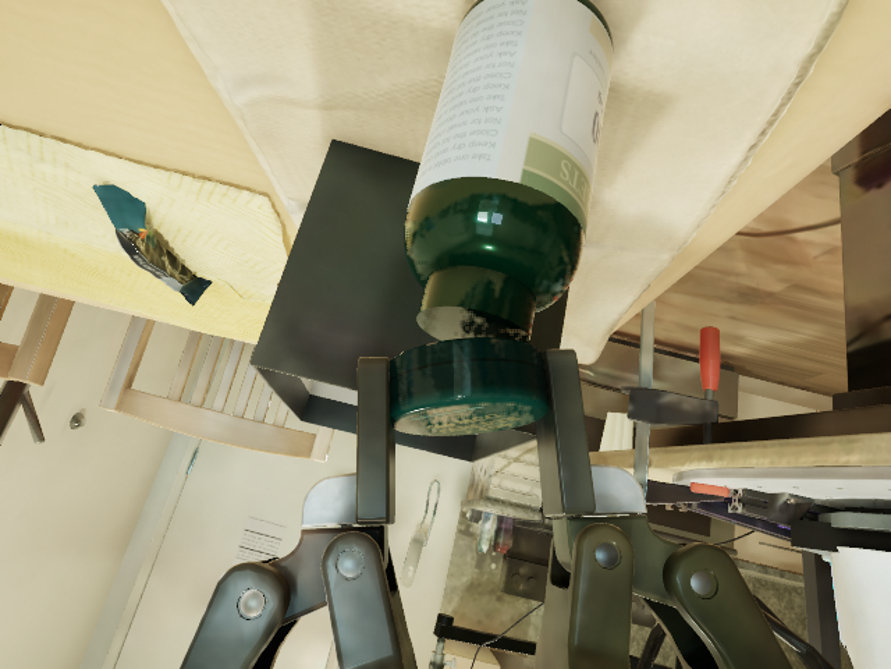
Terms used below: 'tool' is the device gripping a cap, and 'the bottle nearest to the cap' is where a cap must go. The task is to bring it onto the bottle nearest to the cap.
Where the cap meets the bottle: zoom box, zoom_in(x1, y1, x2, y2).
zoom_in(330, 190, 620, 480)
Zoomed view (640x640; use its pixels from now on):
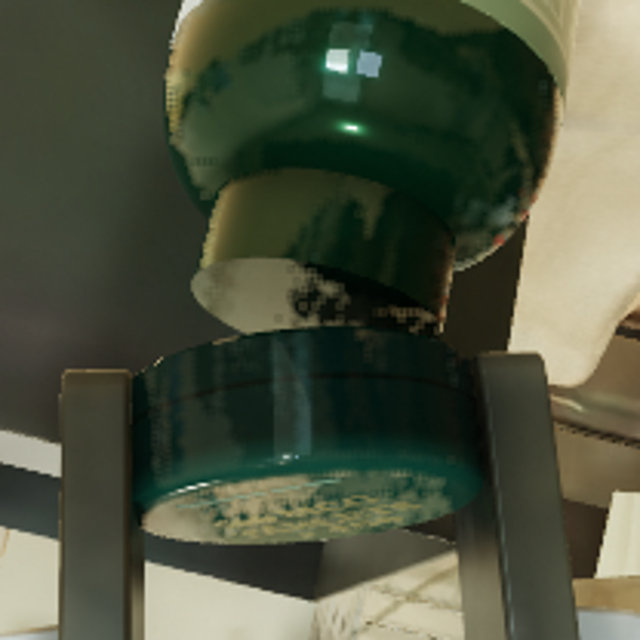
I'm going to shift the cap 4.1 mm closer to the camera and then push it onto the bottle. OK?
No. That move goes the wrong way. Swing the cap's tail end 17° left, pivoting on its leading end. Move the cap 4.1 mm farther from the camera. Then slide it straight on.
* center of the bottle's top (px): (314, 313)
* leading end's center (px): (295, 388)
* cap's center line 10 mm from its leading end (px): (303, 474)
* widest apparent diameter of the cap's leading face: 352 px
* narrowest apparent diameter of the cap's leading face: 108 px
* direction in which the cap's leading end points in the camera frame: [-0.07, -0.93, 0.36]
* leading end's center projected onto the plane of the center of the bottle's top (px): (314, 301)
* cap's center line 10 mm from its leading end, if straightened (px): (277, 472)
